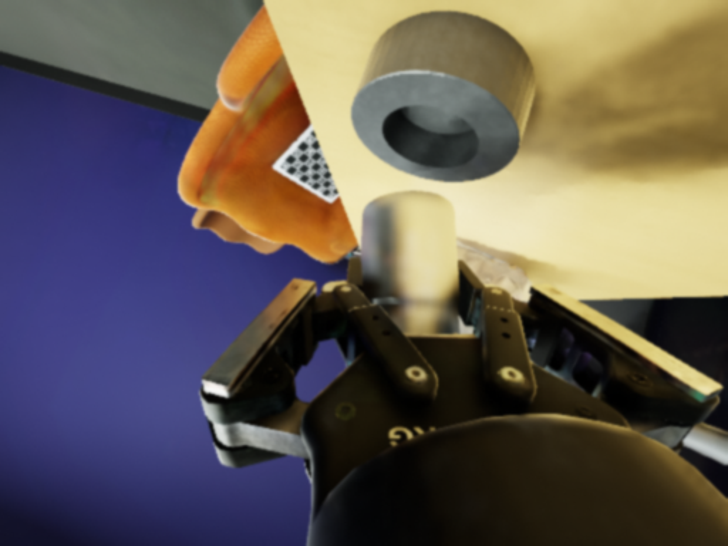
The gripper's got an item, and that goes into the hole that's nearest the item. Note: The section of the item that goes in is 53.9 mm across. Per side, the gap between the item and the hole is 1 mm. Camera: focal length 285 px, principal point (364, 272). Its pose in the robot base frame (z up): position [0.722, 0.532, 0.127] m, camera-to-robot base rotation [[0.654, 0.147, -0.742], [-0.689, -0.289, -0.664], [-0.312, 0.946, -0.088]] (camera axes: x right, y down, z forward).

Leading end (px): (407, 207)
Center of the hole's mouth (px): (428, 141)
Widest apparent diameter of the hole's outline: 99 px
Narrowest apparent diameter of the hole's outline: 59 px
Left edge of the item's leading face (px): (365, 207)
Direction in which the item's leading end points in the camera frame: [0.01, -0.99, 0.16]
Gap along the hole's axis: 38.0 mm
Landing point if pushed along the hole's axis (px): (426, 148)
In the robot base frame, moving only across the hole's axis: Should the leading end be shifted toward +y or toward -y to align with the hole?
+y
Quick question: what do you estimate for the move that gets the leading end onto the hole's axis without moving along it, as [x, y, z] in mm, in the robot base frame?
[5.6, 5.7, 0.0]
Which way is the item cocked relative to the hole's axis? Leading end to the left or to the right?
Left
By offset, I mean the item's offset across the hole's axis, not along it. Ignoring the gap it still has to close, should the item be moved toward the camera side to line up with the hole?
Yes
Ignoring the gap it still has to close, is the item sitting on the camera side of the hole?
No
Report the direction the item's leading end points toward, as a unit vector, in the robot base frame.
[-0.25, 0.17, -0.95]
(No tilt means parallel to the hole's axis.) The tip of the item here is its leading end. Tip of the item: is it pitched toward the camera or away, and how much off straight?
Away, 3.1°
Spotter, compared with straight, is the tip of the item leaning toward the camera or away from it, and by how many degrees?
Away from the camera, 3.1°
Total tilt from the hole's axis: 18.0 degrees
